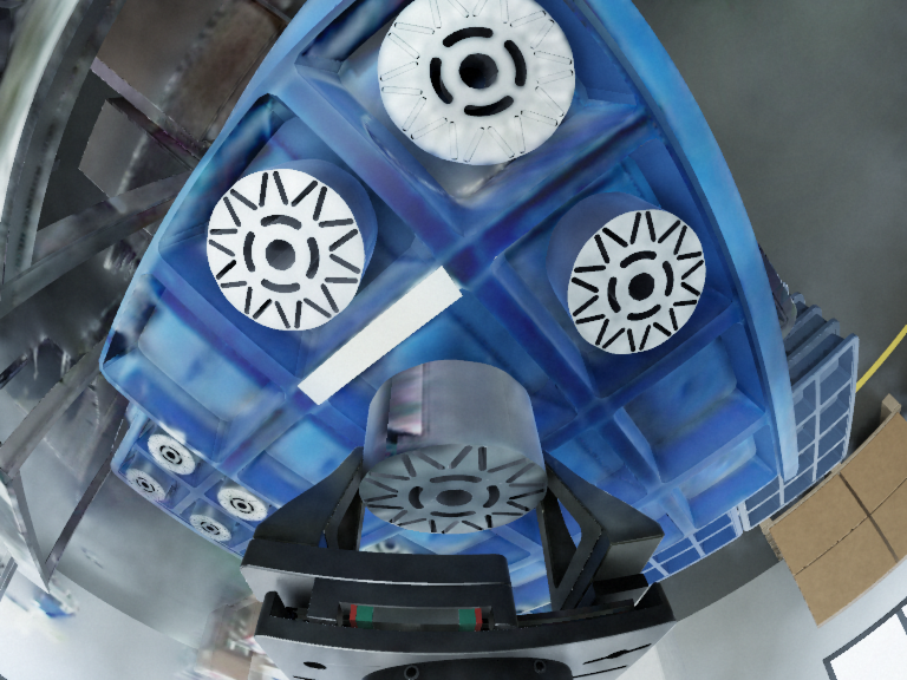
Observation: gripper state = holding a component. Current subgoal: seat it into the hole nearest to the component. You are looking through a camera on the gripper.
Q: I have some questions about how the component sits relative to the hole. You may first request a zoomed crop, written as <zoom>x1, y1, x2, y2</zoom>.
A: <zoom>190, 80, 740, 630</zoom>
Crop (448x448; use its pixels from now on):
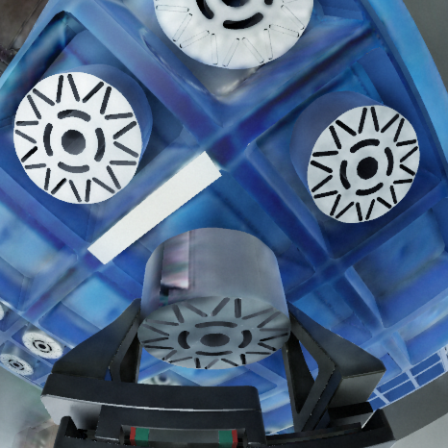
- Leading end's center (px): [212, 276]
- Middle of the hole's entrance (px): [217, 268]
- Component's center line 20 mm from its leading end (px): [213, 305]
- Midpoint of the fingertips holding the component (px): [212, 308]
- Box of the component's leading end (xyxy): [145, 227, 277, 312]
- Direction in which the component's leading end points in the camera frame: [-0.04, -0.63, 0.77]
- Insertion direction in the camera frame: [-0.04, -0.51, 0.86]
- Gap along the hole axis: 29 mm
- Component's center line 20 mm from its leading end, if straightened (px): [213, 302]
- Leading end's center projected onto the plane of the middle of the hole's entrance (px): [210, 245]
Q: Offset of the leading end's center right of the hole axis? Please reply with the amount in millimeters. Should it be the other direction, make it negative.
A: -4
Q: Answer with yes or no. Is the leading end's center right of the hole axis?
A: No
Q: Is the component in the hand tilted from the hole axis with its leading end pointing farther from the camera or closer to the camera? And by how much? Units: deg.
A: 8° closer
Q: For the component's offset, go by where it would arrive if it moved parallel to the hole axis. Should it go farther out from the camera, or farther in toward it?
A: Farther out from the camera, 20 mm.
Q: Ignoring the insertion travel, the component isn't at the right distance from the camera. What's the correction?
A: Move it farther from the camera.
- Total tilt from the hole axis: 8°
